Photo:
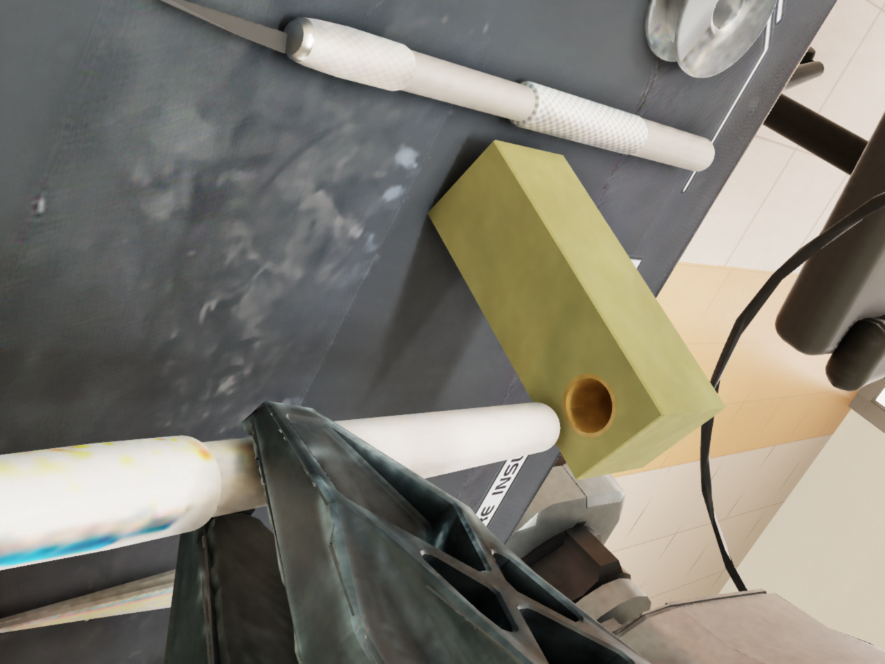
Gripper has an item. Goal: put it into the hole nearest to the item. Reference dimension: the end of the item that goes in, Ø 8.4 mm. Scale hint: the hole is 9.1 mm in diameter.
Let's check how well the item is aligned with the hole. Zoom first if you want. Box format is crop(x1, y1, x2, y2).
crop(350, 310, 620, 580)
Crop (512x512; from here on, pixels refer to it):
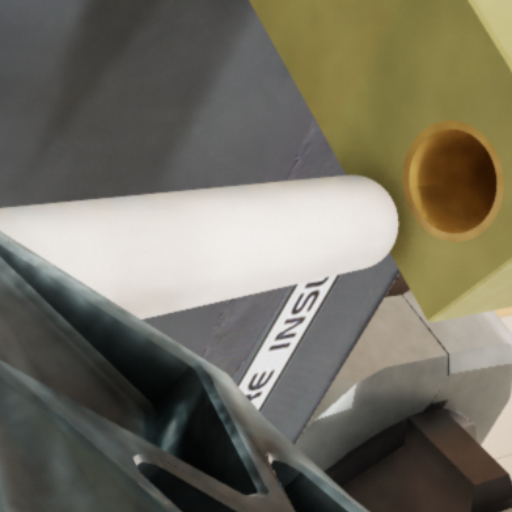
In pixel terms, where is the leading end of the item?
(354, 222)
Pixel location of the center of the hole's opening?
(452, 181)
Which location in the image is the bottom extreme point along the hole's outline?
(458, 233)
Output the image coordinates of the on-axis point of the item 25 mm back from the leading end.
(241, 240)
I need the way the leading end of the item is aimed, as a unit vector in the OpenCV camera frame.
[0.43, 0.03, 0.90]
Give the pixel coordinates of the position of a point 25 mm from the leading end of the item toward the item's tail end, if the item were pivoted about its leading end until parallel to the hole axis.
(164, 244)
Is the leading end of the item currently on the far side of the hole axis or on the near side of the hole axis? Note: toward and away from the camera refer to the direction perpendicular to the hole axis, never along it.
Far side
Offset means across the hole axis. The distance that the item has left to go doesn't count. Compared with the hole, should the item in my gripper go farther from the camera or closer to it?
It should go closer to the camera.
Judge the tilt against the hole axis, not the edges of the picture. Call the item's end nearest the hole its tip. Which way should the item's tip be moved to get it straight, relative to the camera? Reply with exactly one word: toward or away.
toward
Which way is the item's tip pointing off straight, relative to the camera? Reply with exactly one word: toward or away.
away
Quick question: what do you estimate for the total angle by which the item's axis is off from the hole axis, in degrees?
16.7
